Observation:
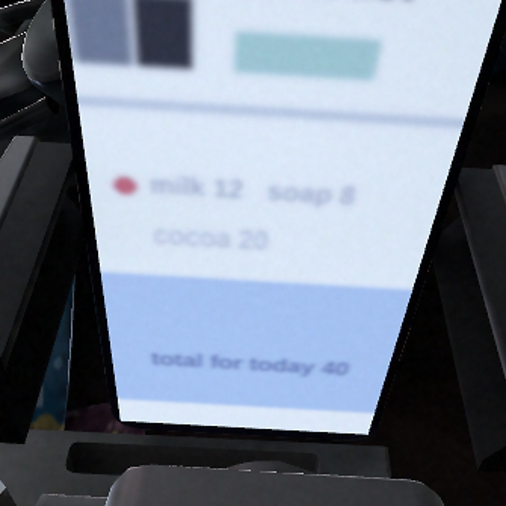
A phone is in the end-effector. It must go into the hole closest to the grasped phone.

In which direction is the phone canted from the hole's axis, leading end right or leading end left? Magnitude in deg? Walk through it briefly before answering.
Leading end at (244, 425)
50 mm back along its center line: (253, 308)
If it were straight, that would be at (252, 303)
The difference has a component of 1.4 px right
At about 4.29 px/mm, that's 1.4 / 4.29 = 0.3 mm
Its tail end leans asin(0.3 / 50) = 0° that way
Final answer: 0°
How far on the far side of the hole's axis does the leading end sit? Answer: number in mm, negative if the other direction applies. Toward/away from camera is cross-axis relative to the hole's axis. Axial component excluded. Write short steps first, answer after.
Leading end at (244, 425), hole at (193, 462)
Gap along the axis ≈ 17.8 mm
Pushed straight in, it lands at (241, 459)
Its miss has a component of 4.7 px to the far side
Scale that way ≈ 2.98 px/mm
Offset = 4.7 / 2.98 = 1.6 mm
Final answer: +1.6
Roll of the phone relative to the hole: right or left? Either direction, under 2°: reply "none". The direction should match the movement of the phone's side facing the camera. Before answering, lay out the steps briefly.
Across its leading end, its midline runs from (126, 418) to (360, 431)
Matched to the hole, that would run from (126, 418) to (360, 431)
So it's rolled about 0°
Final answer: none
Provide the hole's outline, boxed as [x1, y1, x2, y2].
[63, 441, 320, 485]
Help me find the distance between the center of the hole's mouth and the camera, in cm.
22.9 cm
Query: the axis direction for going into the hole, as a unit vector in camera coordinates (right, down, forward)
[-0.04, 0.71, 0.70]
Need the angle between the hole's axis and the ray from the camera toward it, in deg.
31°
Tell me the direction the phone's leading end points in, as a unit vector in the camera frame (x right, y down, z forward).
[-0.05, 0.69, 0.72]
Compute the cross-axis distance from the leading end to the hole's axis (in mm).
14.2 mm
